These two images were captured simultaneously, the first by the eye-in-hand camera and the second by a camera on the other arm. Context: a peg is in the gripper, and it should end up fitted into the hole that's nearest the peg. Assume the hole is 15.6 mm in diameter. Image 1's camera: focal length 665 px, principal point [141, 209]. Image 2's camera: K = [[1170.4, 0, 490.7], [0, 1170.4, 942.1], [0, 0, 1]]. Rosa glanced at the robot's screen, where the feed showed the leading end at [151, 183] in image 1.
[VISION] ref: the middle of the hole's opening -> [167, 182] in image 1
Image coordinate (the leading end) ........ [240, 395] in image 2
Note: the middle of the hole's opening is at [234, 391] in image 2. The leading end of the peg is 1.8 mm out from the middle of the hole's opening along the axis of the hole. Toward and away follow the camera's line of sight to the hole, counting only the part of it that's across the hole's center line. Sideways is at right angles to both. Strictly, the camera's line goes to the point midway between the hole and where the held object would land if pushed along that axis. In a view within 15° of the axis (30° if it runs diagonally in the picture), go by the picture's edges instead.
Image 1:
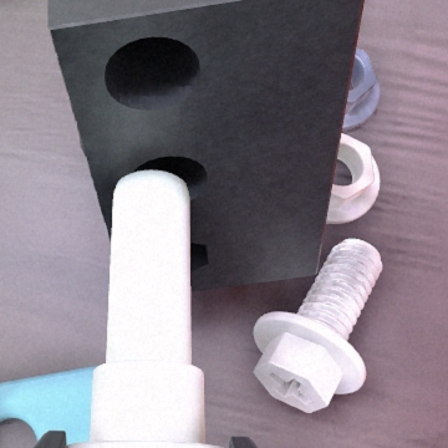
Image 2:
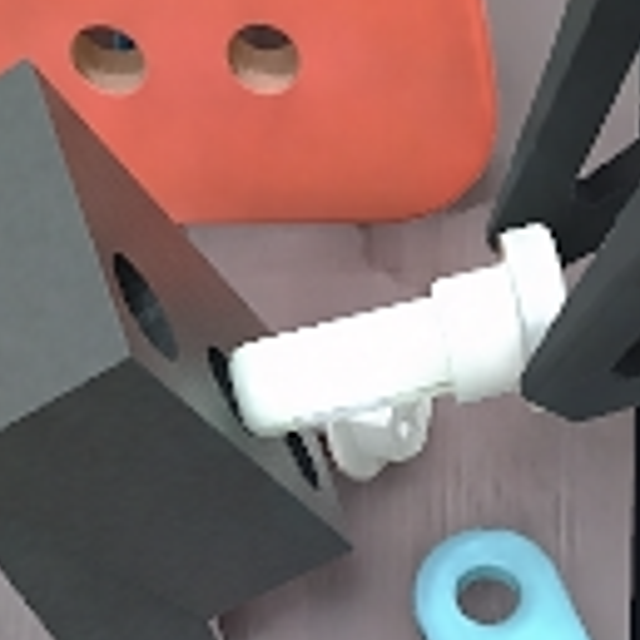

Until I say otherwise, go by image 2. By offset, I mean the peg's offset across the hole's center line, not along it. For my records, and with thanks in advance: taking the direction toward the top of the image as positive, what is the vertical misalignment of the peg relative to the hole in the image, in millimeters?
-1 mm
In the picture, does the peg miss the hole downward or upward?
It misses downward in the picture.
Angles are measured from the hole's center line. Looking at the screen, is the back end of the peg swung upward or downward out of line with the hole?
downward
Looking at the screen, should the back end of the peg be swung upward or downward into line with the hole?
upward
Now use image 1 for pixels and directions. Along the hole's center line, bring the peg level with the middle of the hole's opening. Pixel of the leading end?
[150, 175]
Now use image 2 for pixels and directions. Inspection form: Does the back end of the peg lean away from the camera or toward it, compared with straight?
The back end leans 5° away from the camera.
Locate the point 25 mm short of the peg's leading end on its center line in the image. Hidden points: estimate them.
[383, 359]
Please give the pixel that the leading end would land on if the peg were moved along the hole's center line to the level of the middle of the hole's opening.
[231, 400]
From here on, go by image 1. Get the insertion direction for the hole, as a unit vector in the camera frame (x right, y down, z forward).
[-0.08, -0.79, 0.60]
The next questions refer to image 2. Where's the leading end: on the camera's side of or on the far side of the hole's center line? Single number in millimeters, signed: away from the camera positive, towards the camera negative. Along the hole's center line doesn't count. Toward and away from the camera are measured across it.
-4
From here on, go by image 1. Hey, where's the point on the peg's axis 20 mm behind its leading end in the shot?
[149, 282]
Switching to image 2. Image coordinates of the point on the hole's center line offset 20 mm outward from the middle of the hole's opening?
[334, 337]
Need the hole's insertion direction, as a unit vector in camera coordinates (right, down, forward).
[-0.91, 0.34, 0.25]
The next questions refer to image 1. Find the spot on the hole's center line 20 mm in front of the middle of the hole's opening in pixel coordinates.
[180, 269]
